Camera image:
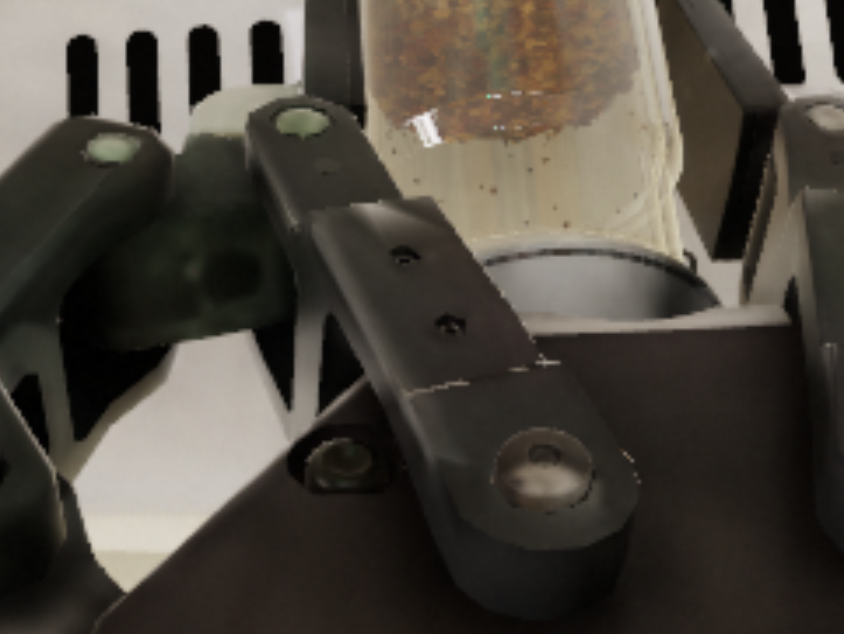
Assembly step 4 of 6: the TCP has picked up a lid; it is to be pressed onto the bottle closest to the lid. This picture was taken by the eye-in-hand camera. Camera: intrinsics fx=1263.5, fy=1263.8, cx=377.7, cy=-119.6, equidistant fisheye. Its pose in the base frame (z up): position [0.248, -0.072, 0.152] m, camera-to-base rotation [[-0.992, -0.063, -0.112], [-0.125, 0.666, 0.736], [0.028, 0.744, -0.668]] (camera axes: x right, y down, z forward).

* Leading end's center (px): [535, 370]
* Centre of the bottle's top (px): [525, 297]
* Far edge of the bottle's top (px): [530, 352]
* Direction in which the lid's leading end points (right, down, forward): [-0.04, -0.48, 0.88]
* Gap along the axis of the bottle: 9.5 mm
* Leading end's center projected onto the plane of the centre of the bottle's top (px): [529, 297]
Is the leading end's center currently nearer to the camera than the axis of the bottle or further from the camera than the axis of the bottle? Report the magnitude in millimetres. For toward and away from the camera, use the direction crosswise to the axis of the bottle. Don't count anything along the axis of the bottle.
0.1 mm further
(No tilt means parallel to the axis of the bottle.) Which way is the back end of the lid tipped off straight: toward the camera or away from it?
The back end is tipped toward the camera.
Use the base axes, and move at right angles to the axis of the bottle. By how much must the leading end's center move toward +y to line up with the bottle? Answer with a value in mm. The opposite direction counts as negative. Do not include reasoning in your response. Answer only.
0.0
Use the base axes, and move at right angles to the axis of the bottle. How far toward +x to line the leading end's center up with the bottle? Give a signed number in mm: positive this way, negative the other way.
0.5
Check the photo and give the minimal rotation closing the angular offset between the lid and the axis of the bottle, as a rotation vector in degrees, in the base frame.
[-19, -2, 0]
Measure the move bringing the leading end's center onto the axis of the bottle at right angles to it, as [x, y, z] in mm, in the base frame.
[0.5, 0.0, 0.0]
